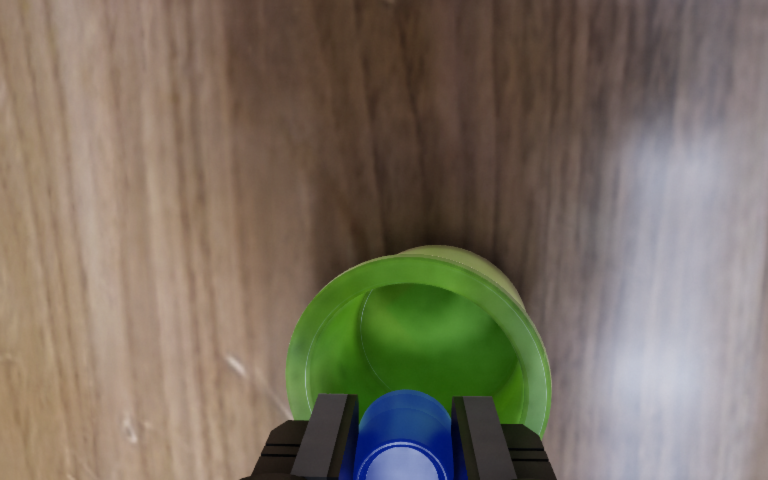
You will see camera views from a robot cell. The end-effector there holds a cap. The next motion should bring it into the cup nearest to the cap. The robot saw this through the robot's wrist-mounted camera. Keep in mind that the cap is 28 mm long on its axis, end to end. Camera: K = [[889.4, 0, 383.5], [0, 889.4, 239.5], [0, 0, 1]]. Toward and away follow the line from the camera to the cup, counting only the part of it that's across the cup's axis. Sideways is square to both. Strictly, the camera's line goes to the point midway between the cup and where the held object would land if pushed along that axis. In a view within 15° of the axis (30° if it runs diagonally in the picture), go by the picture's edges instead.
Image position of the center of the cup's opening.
(413, 389)
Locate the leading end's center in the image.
(406, 436)
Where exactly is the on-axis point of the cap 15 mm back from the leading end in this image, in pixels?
(404, 461)
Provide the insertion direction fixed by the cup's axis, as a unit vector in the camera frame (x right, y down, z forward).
[0.20, -0.23, 0.95]
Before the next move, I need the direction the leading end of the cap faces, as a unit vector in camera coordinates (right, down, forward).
[0.05, -0.07, 1.00]
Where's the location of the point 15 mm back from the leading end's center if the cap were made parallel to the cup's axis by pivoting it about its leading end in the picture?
(391, 474)
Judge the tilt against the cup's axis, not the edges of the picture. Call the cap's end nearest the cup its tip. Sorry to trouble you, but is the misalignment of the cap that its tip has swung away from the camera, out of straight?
Yes
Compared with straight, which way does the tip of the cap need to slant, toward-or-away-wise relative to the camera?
Toward the camera
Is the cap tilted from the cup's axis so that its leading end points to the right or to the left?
left
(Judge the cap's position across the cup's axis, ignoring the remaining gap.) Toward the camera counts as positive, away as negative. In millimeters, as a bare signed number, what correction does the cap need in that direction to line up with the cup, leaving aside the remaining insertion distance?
8
